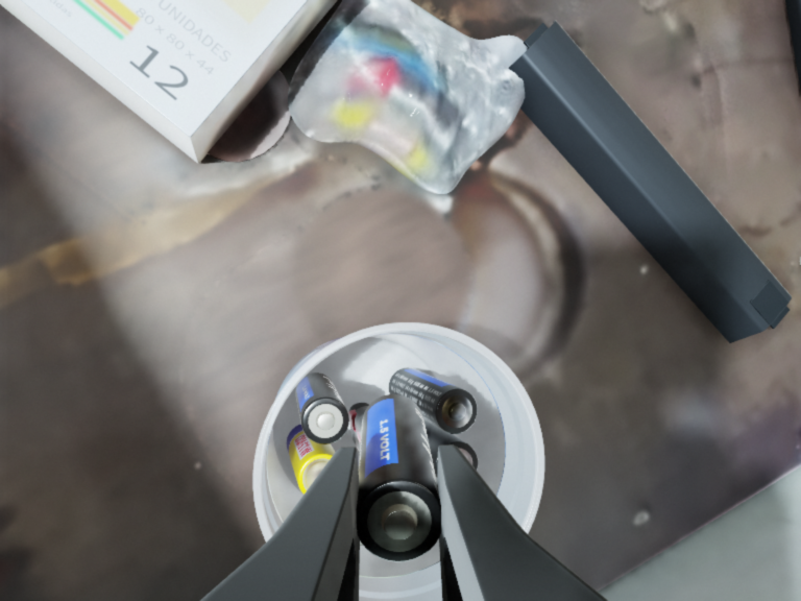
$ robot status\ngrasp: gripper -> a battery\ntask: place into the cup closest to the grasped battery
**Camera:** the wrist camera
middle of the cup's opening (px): (406, 472)
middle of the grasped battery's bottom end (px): (392, 423)
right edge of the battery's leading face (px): (423, 423)
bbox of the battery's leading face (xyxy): [361, 393, 423, 453]
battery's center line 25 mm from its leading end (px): (395, 464)
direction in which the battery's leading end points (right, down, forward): [-0.03, -0.14, 0.99]
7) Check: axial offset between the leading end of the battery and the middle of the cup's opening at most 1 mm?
no
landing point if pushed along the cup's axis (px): (370, 403)
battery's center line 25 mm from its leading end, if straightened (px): (421, 447)
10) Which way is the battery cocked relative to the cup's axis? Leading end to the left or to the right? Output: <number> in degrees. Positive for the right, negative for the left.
11
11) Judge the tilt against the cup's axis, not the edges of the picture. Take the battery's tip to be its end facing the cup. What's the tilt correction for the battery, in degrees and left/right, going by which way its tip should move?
11° left
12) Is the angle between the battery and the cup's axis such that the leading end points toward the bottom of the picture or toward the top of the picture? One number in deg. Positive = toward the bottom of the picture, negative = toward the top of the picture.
-7
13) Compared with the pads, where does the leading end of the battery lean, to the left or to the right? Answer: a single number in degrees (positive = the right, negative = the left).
-1
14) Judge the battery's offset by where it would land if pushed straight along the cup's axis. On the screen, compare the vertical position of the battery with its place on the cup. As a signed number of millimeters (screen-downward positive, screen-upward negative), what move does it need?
+19.2 mm
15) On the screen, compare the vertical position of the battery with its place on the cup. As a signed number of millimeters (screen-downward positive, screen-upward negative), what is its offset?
-19.2 mm
